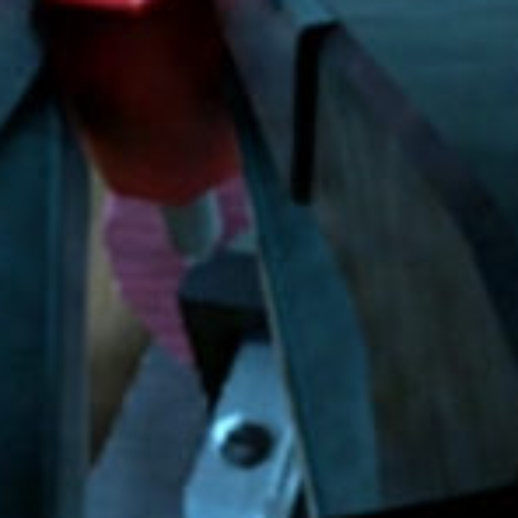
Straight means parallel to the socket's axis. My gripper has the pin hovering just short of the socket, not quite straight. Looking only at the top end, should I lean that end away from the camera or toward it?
Away from the camera.
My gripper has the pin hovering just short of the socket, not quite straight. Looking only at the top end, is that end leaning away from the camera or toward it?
Toward the camera.
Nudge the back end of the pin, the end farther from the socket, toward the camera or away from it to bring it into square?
Away from it
